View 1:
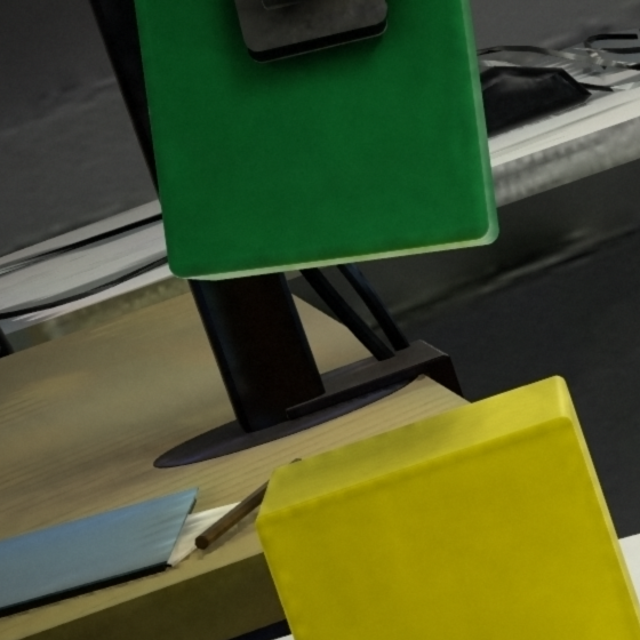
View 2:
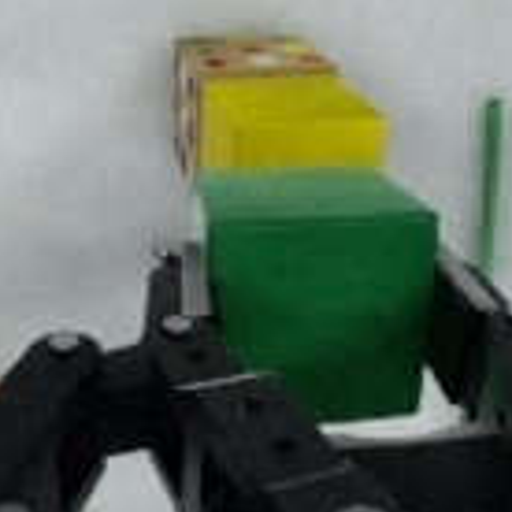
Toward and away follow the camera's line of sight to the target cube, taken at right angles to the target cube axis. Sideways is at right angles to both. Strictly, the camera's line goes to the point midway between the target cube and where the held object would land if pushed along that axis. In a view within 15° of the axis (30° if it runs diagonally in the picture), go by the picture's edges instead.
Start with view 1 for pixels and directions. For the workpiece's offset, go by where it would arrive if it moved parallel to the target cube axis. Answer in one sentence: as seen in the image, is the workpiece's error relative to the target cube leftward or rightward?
Its error is leftward.
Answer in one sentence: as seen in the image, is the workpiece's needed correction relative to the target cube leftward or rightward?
Its needed correction is rightward.
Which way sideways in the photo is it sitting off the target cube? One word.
left
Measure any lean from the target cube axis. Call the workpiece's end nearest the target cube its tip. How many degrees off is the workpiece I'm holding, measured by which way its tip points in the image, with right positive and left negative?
-11°
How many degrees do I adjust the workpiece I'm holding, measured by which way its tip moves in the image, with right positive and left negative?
11°
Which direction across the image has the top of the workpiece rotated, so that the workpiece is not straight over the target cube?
Right
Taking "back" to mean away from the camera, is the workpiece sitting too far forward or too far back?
too far back
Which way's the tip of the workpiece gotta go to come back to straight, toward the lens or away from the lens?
Away
